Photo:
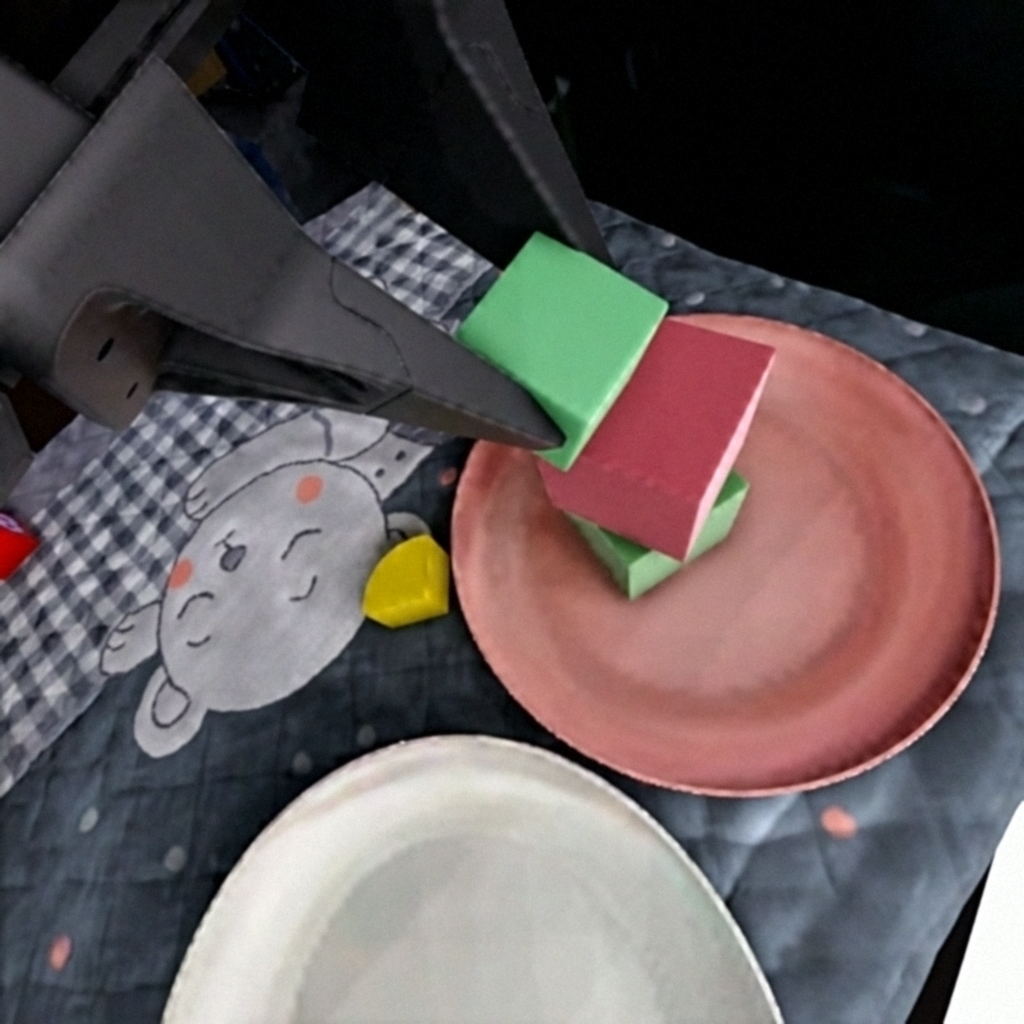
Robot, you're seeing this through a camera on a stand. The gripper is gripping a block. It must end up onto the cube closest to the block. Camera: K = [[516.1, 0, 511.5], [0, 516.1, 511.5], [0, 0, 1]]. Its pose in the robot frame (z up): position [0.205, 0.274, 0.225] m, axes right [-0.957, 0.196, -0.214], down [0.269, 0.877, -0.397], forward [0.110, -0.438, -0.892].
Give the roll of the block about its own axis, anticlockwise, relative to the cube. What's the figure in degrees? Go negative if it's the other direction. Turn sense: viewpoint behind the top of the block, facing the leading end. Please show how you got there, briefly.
Across its leading end, its midline runs from (495, 359) to (598, 424)
Matched to the cube, that would run from (493, 363) to (600, 421)
So it's rolled about 4° clockwise
Answer: -4
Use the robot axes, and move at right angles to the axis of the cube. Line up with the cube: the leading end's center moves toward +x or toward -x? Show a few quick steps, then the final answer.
Move to the right ≈ 25.2 mm, along [-0.98, 0.19, 0.00]
Move further from the camera ≈ 11.7 mm, along [-0.19, -0.98, 0.00]
x: 25.2 × -0.98 + 11.7 × -0.19 = -26.9 mm
Answer: -x
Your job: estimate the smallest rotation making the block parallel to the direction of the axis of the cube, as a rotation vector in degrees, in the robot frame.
[14, 12, 0]
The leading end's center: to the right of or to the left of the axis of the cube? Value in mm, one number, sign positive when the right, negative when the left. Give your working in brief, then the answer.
Leading end at (546, 391), cube at (648, 389)
Gap along the axis ≈ 20.8 mm
Pushed straight on, it lands at (558, 438)
Its miss has a component of 95.0 px to the left
Scale that way ≈ 3.77 px/mm
Offset = 95.0 / 3.77 = 25.2 mm
Answer: -25.2
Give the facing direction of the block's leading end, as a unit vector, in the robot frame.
[0.20, -0.23, -0.95]
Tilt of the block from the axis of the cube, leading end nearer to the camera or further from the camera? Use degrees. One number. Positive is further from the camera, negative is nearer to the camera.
11
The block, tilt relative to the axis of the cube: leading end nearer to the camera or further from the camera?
Further
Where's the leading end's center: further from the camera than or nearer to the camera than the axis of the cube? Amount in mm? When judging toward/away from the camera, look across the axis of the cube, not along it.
11.7 mm nearer
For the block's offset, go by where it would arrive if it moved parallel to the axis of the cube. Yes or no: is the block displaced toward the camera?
Yes
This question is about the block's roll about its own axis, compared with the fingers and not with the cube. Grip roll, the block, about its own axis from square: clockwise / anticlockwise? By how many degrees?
10° clockwise
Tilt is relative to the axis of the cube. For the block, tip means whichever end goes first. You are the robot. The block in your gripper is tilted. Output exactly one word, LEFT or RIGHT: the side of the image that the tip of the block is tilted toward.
LEFT
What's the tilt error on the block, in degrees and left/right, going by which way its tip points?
14° left
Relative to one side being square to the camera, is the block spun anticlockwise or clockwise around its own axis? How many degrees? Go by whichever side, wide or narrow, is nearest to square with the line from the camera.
21° clockwise
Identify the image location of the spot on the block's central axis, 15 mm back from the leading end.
(553, 358)
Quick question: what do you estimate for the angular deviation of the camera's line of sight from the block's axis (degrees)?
27
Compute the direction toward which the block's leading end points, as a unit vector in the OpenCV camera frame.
[-0.04, 0.23, 0.97]
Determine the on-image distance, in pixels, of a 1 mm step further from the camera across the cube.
3.1
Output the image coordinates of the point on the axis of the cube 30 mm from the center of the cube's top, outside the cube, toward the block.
(652, 306)
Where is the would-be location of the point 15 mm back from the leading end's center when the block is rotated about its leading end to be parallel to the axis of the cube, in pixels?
(535, 348)
